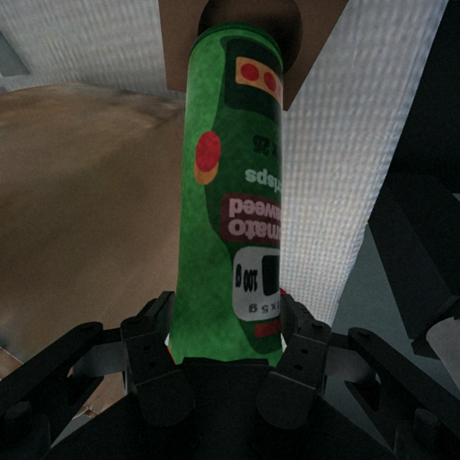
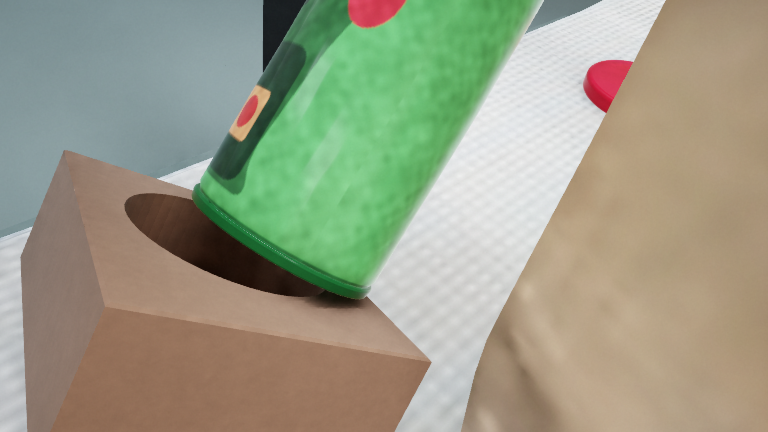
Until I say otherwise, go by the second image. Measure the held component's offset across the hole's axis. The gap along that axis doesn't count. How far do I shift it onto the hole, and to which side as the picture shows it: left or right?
15.0 mm to the left
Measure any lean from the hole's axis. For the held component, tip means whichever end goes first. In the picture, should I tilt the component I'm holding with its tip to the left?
No
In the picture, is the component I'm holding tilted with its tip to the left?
Yes
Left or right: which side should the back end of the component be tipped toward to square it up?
Left
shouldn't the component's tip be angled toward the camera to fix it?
no
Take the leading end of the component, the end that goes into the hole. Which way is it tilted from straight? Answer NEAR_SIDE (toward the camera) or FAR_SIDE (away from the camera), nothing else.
NEAR_SIDE
